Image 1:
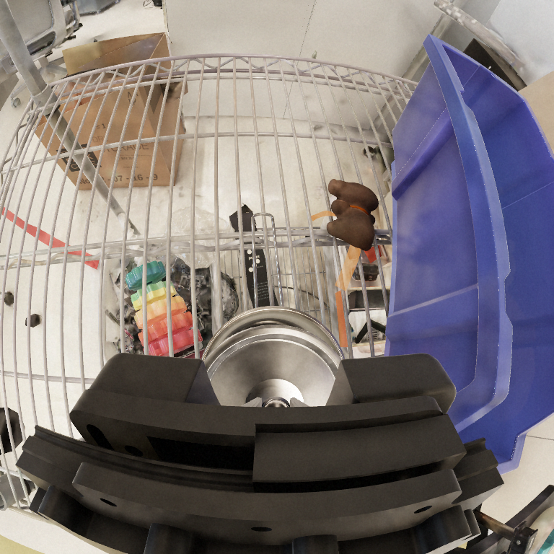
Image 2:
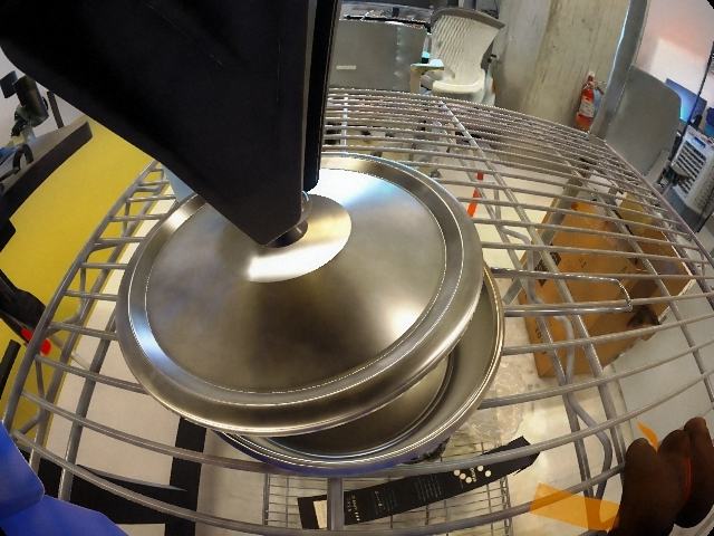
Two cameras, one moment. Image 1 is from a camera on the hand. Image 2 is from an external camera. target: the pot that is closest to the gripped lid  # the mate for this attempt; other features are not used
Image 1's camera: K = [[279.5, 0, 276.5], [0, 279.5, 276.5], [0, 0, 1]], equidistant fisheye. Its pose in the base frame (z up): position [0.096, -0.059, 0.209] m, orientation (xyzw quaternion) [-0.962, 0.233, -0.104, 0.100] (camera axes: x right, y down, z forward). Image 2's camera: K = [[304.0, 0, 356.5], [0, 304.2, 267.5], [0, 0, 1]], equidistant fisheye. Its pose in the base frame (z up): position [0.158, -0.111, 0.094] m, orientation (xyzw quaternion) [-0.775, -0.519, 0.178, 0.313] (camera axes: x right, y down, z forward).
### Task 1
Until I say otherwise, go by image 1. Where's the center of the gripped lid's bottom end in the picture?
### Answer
[273, 404]
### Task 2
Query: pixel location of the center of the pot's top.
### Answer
[276, 381]
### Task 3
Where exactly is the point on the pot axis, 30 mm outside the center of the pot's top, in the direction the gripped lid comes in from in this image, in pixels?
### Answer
[284, 388]
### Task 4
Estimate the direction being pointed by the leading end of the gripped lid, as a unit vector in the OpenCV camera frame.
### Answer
[-0.12, 0.13, 0.98]
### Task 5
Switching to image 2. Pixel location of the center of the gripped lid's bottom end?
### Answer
[285, 243]
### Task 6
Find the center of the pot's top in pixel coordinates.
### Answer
[333, 281]
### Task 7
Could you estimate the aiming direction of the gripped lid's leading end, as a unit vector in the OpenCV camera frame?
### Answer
[0.06, 0.70, 0.71]
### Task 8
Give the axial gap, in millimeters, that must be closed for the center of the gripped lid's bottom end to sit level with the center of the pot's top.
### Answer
10 mm
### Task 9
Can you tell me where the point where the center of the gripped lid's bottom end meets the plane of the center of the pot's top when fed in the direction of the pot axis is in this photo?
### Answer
[289, 269]
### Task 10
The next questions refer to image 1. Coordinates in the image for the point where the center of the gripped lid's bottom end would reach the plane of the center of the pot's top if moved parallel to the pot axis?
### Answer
[271, 401]
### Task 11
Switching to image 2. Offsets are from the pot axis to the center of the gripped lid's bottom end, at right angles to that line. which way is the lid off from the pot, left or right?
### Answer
left
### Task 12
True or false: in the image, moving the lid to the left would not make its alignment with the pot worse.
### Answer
False
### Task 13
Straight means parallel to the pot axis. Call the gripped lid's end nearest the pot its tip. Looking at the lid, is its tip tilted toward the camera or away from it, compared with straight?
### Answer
toward
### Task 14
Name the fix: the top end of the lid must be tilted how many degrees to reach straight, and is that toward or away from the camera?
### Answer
3 degrees toward the camera
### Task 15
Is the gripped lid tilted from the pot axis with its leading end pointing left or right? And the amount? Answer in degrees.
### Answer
6° right
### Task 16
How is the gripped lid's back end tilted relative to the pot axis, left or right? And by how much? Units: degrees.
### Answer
6° left
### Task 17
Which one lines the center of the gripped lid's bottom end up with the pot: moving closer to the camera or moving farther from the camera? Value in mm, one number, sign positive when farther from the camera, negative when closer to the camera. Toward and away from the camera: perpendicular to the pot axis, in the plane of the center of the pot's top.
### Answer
-6
